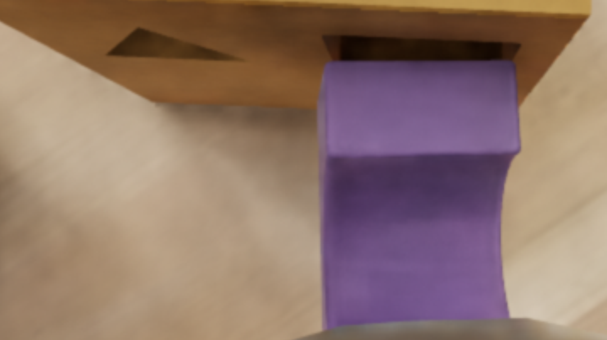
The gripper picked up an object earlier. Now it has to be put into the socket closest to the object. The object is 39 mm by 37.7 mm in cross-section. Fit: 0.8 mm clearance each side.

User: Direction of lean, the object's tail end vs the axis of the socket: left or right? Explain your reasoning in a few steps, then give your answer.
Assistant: Leading end at [408, 80]
50 mm back along its center line: [418, 318]
If it were straight, that would be at [397, 317]
The difference has a component of 20.4 px right
At about 4.85 px/mm, that's 20.4 / 4.85 = 4.2 mm
Its tail end leans asin(4.2 / 50) = 5° that way, so its leading end points left
Answer: Right
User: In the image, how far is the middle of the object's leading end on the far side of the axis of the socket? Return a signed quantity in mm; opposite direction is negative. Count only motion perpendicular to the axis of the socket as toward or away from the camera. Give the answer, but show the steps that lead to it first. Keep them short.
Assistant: Leading end at [408, 80], socket at [420, 60]
Gap along the axis ≈ 5.0 mm
Pushed straight in, it lands at [409, 57]
Its miss has a component of 2.4 px towards the camera
Scale that way ≈ 0.97 px/mm
Offset = 2.4 / 0.97 = 2.5 mm
Answer: -2.5
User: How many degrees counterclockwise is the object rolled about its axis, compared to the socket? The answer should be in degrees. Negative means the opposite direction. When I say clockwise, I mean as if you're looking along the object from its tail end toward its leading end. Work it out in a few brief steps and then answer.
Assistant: Across its leading end, its midline runs from [320, 81] to [493, 79]
Matched to the socket, that would run from [320, 83] to [496, 77]
So it's rolled about 8° clockwise
Answer: -8
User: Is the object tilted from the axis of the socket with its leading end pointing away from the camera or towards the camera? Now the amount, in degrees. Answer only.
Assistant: Away, 2°
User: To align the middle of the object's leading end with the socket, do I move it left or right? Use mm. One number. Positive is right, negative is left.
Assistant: 2.4
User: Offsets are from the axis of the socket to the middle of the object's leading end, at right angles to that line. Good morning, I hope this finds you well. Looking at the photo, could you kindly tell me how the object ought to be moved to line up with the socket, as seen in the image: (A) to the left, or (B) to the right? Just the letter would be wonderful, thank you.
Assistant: B
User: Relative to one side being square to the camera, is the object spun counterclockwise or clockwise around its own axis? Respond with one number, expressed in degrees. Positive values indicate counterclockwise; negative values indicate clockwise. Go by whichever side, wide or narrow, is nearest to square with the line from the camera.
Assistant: -9
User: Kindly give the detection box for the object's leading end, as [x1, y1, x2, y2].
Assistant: [316, 58, 517, 99]
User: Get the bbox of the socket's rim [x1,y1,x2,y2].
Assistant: [320, 34, 522, 81]
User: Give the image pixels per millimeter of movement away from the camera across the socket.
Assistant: 1.0
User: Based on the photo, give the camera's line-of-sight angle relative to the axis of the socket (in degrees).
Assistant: 78°
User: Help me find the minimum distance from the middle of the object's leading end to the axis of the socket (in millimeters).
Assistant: 3.4 mm
